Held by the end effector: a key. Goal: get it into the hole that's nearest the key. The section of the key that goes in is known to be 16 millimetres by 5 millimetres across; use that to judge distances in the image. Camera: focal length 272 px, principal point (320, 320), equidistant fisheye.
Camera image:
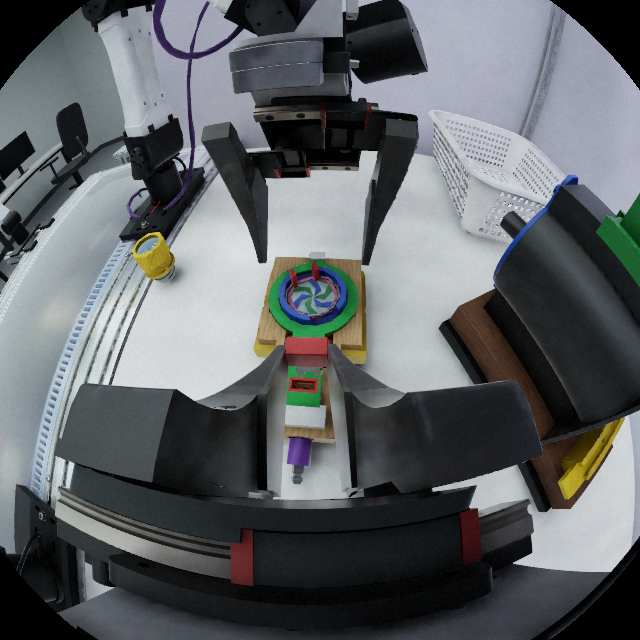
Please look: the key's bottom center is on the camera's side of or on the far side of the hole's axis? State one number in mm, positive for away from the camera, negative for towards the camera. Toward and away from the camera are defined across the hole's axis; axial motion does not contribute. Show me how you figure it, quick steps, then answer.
Bottom at (309, 373), hole at (303, 384)
Gap along the axis ≈ 29.5 mm
Pushed straight in, it lands at (311, 386)
Its miss has a component of 3.0 px towards the camera
Scale that way ≈ 1.21 px/mm
Offset = 3.0 / 1.21 = 2.5 mm
=> -2.5

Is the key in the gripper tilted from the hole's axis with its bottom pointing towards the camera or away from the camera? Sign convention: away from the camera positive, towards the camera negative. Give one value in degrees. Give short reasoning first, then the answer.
If it were straight, the key would be seen about 20° from end-on
It's seen about 16° from end-on
Its upper end leans 20 - 16 = 4° towards the camera, so its bottom points away from the camera
=> 4

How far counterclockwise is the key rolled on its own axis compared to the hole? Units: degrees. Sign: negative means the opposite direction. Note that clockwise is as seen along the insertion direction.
3

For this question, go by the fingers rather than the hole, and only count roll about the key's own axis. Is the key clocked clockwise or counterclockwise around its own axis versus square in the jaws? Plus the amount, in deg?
Clockwise, 2°

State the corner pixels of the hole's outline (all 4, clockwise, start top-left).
(292, 380), (314, 381), (314, 389), (291, 388)

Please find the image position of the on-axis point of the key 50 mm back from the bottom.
(306, 347)

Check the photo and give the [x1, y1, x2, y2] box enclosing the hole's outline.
[291, 380, 314, 389]

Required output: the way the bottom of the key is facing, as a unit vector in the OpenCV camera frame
[0.00, 0.45, 0.89]

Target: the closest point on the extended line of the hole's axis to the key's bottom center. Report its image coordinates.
(300, 372)

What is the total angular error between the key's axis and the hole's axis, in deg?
4°
